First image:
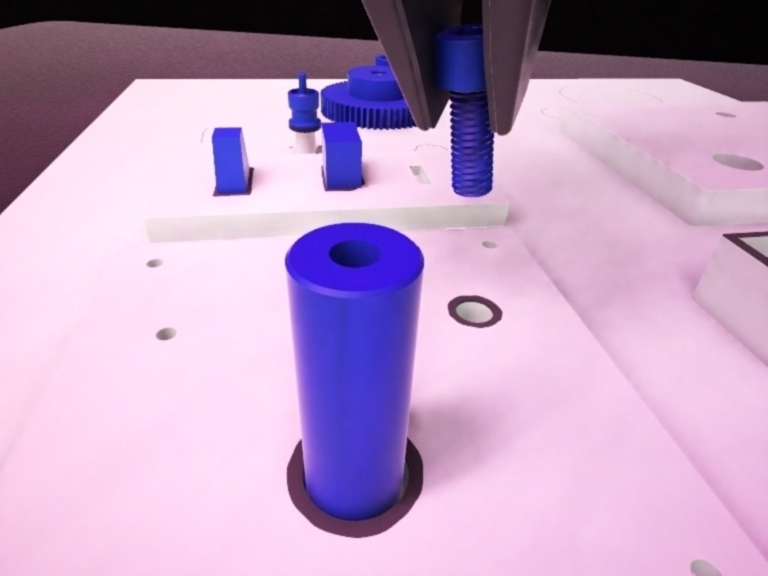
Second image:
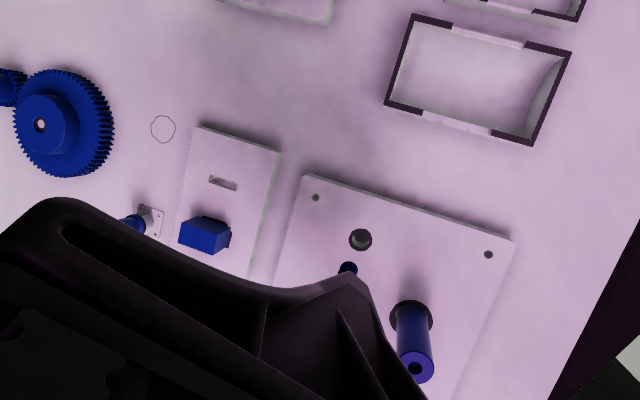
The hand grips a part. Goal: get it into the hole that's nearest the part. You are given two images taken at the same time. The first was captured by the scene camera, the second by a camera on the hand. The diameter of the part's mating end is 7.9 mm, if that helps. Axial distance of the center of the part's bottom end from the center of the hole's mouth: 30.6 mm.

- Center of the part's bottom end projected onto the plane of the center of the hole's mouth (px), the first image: (453,310)
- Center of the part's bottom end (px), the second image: (349,268)
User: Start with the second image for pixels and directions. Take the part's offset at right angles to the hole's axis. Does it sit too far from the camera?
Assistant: Yes.
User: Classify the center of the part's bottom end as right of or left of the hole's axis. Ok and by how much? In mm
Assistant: Left, 0.4 mm
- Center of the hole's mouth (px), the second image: (360,240)
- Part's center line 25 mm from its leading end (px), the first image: (472,49)
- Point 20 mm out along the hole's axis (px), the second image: (356,251)
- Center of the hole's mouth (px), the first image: (474,310)
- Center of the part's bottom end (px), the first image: (472,188)
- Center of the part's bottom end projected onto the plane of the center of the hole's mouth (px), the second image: (356,248)
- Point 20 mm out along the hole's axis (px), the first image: (488,235)
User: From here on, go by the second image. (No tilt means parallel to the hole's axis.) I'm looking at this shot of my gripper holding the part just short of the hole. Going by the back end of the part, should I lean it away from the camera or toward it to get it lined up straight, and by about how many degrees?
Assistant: Toward the camera, 8°
